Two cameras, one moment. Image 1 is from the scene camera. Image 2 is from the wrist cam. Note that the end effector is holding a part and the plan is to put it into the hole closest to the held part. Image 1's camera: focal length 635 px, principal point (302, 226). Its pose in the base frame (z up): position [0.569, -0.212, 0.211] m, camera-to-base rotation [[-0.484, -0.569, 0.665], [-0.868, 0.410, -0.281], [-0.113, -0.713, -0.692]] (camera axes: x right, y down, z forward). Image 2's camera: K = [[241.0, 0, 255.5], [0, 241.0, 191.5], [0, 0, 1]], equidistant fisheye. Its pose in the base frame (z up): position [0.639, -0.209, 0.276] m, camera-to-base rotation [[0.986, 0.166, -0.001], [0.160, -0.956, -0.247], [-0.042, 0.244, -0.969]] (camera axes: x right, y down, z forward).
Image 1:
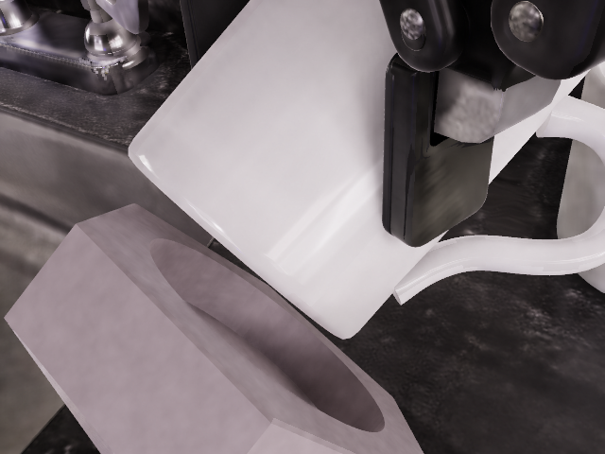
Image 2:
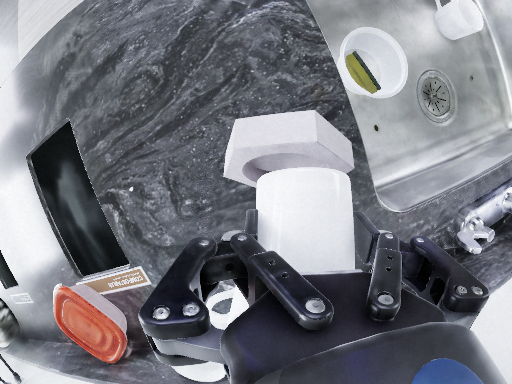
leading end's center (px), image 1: (236, 249)
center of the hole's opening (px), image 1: (269, 328)
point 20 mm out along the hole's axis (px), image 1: (321, 262)
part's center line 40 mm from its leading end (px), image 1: (348, 119)
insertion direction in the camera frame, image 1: [-0.62, 0.79, 0.05]
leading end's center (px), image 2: (303, 179)
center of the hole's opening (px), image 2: (286, 172)
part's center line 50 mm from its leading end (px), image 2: (304, 250)
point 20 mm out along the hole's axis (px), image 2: (286, 197)
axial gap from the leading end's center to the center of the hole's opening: 10.7 mm
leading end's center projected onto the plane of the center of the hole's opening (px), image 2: (302, 166)
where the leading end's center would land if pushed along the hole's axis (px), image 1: (208, 285)

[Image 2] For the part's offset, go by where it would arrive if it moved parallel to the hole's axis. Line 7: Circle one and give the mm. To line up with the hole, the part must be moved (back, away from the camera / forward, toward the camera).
Back, away from the camera, 13.1 mm

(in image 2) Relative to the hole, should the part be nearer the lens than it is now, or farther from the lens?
Farther

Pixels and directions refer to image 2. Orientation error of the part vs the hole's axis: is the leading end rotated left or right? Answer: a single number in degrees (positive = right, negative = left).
-1

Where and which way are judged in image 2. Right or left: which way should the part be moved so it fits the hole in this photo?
left

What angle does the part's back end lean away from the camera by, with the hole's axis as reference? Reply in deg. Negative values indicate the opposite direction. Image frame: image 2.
6

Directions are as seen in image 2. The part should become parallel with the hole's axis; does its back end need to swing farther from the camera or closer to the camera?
closer

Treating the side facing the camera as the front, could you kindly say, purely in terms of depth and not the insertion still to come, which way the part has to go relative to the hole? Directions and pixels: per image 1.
Toward the back

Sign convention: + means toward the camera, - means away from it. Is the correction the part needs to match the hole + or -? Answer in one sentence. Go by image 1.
The correction is -.
